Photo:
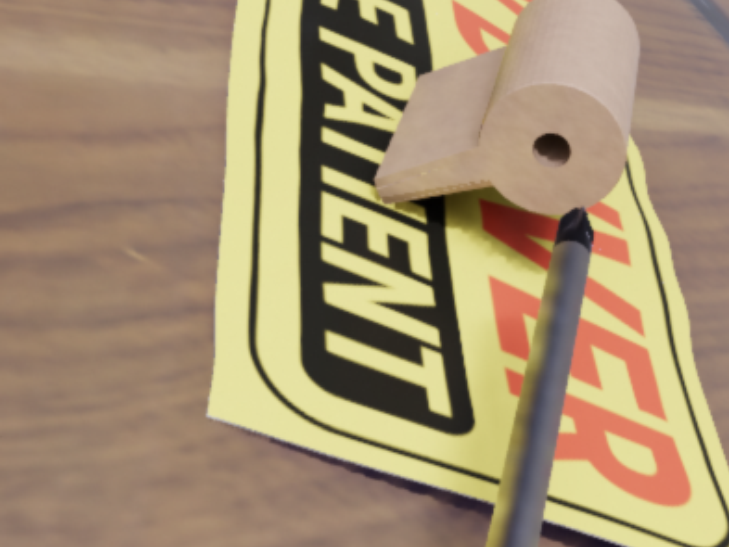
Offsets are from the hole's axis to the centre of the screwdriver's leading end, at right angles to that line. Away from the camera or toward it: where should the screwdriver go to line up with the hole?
Away from it
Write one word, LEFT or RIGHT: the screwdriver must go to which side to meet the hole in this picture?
LEFT
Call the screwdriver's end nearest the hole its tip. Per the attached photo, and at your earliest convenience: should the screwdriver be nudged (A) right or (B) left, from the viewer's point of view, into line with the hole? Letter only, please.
B
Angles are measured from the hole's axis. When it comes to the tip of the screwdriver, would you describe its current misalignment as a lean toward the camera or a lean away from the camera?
Toward
